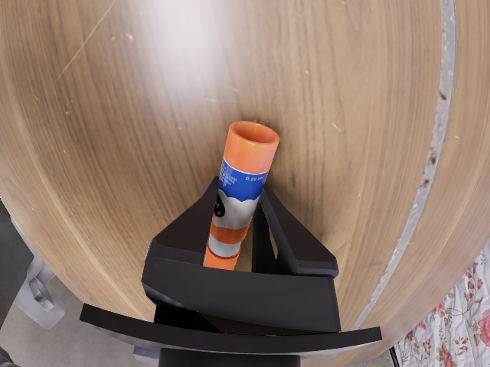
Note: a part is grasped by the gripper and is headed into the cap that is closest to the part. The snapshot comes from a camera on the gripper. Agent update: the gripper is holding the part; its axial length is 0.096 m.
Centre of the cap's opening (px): (224, 246)
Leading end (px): (224, 244)
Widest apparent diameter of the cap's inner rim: 31 px
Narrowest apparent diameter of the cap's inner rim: 23 px
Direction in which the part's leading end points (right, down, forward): [-0.22, 0.77, 0.60]
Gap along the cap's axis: 7.2 mm
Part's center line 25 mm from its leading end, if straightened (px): (230, 221)
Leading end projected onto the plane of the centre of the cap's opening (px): (222, 250)
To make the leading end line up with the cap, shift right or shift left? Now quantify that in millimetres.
0.4 mm right
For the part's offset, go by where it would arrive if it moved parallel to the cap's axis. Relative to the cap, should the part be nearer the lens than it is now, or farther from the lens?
Farther
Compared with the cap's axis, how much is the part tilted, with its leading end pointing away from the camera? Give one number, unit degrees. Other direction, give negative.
5
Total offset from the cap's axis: 4.3 mm
